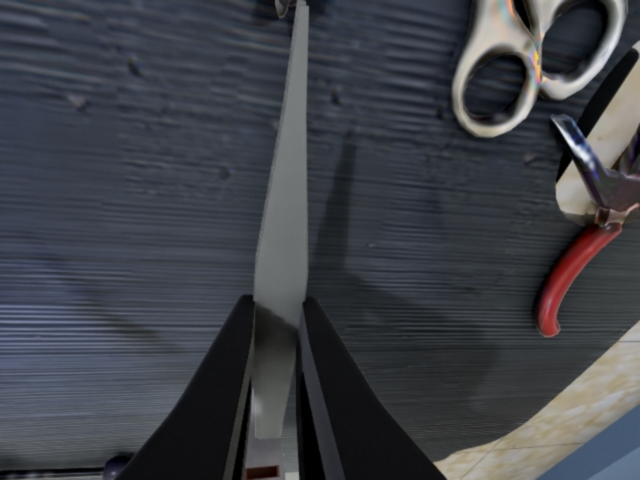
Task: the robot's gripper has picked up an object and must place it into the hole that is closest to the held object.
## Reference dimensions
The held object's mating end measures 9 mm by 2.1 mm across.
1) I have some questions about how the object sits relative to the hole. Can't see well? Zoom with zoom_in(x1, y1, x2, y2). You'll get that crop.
zoom_in(210, 360, 330, 480)
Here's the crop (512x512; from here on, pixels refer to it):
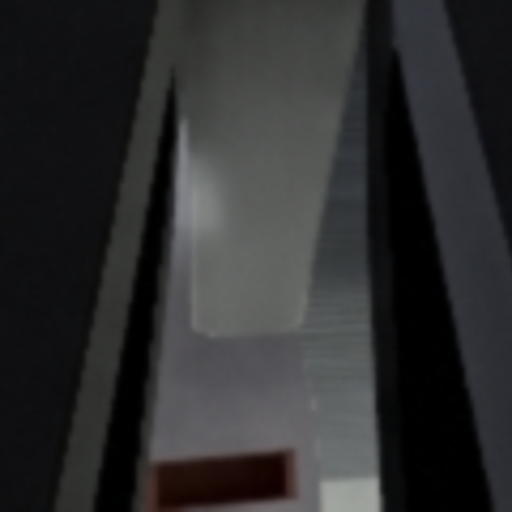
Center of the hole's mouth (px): [221, 481]
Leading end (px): [246, 322]
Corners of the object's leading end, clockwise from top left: [193, 311], [300, 306], [300, 333], [192, 338]
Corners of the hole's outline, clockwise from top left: [156, 465], [284, 453], [286, 496], [156, 510]
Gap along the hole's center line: 19.2 mm
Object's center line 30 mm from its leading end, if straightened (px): [270, 98]
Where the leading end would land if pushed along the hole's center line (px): [234, 431]
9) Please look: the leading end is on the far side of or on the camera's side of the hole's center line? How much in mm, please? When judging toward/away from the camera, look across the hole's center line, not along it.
Far side, 3.6 mm
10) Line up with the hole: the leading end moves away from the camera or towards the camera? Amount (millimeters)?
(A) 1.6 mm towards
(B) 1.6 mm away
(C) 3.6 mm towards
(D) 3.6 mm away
C
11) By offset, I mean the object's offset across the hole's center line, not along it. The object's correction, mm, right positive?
-0.7 mm
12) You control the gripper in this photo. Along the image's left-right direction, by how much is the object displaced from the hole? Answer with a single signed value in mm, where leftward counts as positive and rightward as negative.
-0.7 mm
